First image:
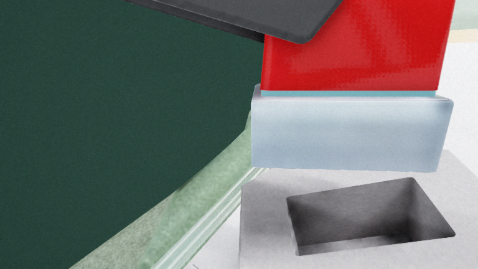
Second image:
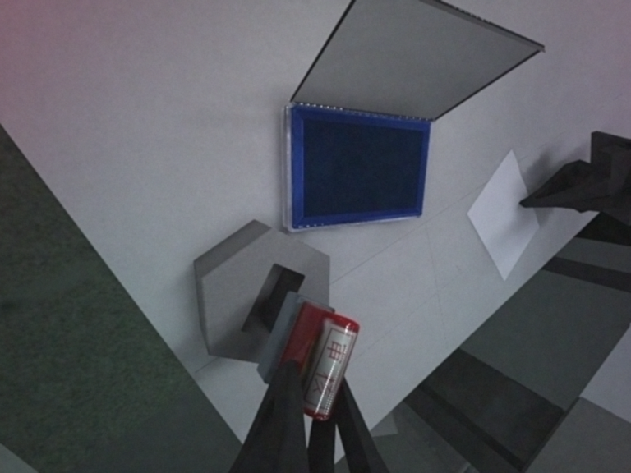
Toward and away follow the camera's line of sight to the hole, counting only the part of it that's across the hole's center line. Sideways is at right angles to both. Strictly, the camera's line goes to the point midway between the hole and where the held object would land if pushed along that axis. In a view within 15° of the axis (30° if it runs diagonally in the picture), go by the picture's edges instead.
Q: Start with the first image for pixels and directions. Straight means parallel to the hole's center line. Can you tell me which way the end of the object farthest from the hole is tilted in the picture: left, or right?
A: Right

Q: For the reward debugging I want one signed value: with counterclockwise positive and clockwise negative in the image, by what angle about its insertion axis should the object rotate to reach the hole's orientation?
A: 1.7°

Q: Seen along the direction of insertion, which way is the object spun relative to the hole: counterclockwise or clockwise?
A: It's spun clockwise.

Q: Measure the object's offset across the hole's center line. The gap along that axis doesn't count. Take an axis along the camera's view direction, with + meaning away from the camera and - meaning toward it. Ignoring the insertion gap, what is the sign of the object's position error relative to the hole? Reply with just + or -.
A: -

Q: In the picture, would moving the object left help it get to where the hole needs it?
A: No

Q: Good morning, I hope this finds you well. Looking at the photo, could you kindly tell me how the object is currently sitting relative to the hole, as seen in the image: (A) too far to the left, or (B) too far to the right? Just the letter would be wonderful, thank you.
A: A

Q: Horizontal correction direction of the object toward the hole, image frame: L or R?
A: R

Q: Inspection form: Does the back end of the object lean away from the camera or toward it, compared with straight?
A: The back end leans 15.6° away from the camera.

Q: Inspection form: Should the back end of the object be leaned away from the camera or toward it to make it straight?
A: The back end should be leaned 15.6° toward the camera.
